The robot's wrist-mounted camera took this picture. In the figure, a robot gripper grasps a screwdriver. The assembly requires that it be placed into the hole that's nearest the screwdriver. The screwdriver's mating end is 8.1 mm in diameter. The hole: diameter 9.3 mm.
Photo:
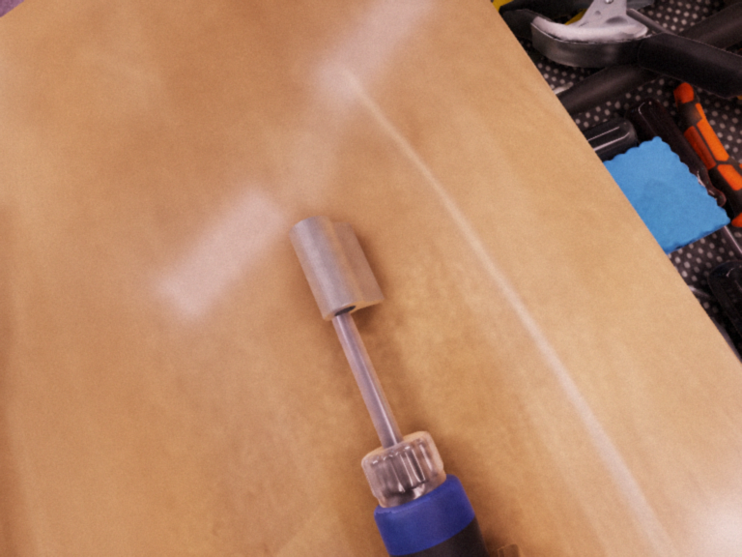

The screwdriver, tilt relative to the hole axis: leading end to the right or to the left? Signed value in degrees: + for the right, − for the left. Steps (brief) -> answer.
Leading end at [340, 316]
50 mm back along its center line: [392, 440]
If it were straight, that would be at [393, 440]
The difference has a component of 1.0 px to the left
At about 2.75 px/mm, that's 1.0 / 2.75 = 0.4 mm
Its tail end leans asin(0.4 / 50) = 0° that way
So: 0
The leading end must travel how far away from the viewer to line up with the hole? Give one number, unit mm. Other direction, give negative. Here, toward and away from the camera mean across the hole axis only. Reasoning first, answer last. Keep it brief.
Leading end at [340, 316], hole at [345, 310]
Gap along the axis ≈ 1.3 mm
Pushed straight in, it lands at [339, 313]
Its miss has a component of 0.2 px away from the viewer
Scale that way ≈ 0.53 px/mm
Offset = 0.2 / 0.53 = 0.4 mm
So: -0.4
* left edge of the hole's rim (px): [334, 315]
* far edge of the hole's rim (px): [346, 313]
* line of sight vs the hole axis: 78°
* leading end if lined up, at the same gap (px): [346, 313]
